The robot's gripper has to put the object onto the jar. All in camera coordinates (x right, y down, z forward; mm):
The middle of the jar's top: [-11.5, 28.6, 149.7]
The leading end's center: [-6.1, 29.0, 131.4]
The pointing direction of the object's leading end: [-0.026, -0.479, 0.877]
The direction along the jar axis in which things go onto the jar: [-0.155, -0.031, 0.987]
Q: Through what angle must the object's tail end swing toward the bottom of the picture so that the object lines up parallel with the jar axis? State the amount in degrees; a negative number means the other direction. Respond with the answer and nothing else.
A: -27
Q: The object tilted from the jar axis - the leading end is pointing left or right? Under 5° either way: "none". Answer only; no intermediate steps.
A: Right
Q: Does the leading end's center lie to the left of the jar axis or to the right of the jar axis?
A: Right
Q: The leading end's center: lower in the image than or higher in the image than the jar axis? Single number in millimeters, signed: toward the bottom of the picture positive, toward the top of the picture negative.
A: -0.2
